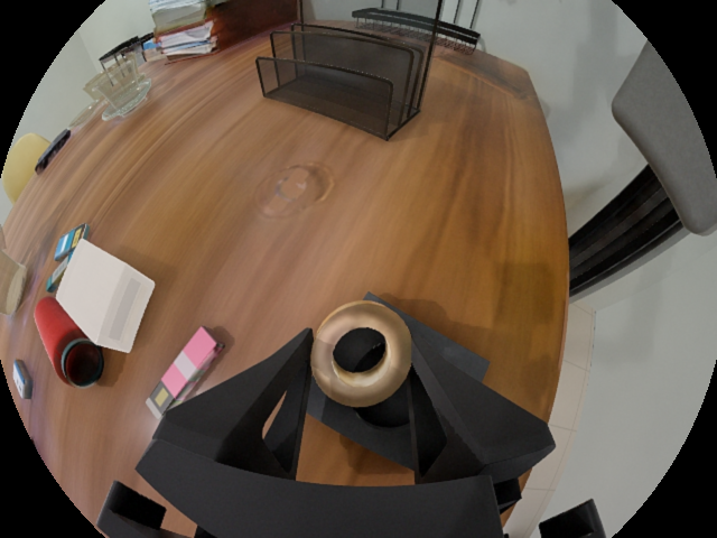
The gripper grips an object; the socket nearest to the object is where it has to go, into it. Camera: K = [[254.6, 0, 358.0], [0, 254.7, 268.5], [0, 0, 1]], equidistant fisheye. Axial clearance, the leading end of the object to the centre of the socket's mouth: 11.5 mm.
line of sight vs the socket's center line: 10.8°
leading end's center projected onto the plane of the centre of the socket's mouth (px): [357, 349]
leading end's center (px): [358, 347]
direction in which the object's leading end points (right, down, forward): [0.03, 0.07, 1.00]
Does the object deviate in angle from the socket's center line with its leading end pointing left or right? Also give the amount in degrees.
right, 3.4°
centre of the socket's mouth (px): [397, 385]
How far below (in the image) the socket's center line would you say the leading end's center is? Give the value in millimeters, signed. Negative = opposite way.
-19
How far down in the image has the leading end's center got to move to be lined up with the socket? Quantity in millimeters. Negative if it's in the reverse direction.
19
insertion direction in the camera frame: [-0.04, 0.40, 0.92]
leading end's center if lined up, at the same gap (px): [401, 386]
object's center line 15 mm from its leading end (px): [357, 355]
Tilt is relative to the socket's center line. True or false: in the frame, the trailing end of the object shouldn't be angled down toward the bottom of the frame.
True
